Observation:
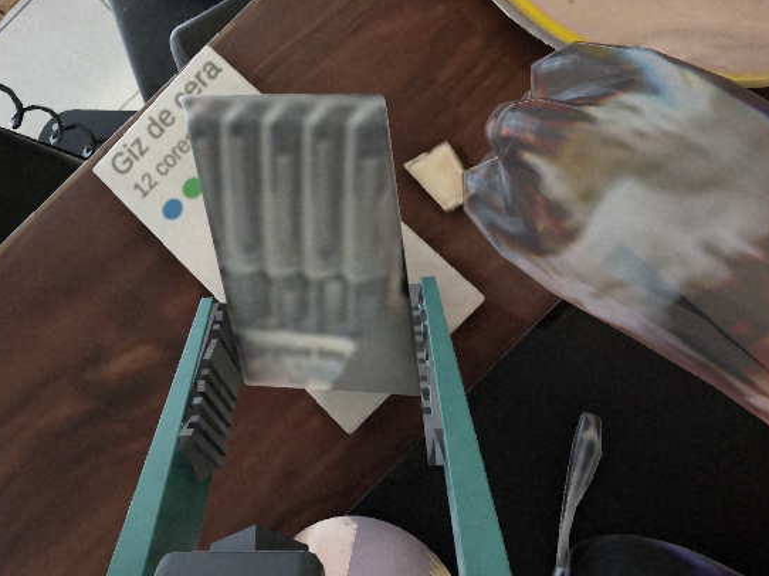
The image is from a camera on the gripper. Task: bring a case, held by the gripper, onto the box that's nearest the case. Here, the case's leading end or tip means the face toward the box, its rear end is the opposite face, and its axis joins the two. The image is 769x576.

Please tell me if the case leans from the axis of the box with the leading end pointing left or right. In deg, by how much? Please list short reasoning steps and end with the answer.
Leading end at (317, 244)
10 mm back along its center line: (312, 253)
If it were straight, that would be at (310, 241)
The difference has a component of 1.0 px right
At about 3.15 px/mm, that's 1.0 / 3.15 = 0.3 mm
Its rear end leans asin(0.3 / 10) = 2° that way, so its leading end points left
Final answer: 2° left

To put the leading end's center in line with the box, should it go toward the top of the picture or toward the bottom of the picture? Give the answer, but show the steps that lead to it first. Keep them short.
Leading end at (317, 244), box at (270, 227)
Gap along the axis ≈ 46.9 mm
Pushed straight on, it lands at (338, 254)
Its miss has a component of 28.5 px toward the bottom of the picture
Scale that way ≈ 2.28 px/mm
Offset = 28.5 / 2.28 = 12.5 mm
Final answer: Up

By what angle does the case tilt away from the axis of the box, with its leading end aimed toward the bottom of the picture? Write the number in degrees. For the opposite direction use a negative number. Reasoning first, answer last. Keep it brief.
Leading end at (317, 244)
10 mm back along its center line: (312, 253)
If it were straight, that would be at (310, 241)
The difference has a component of 12.3 px toward the bottom of the picture
At about 3.21 px/mm, that's 12.3 / 3.21 = 3.8 mm
Its rear end leans asin(3.8 / 10) = 22° that way, so its leading end points toward the top of the picture
Final answer: -22
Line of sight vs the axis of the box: 19°
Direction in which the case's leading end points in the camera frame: [0.13, -0.27, 0.95]
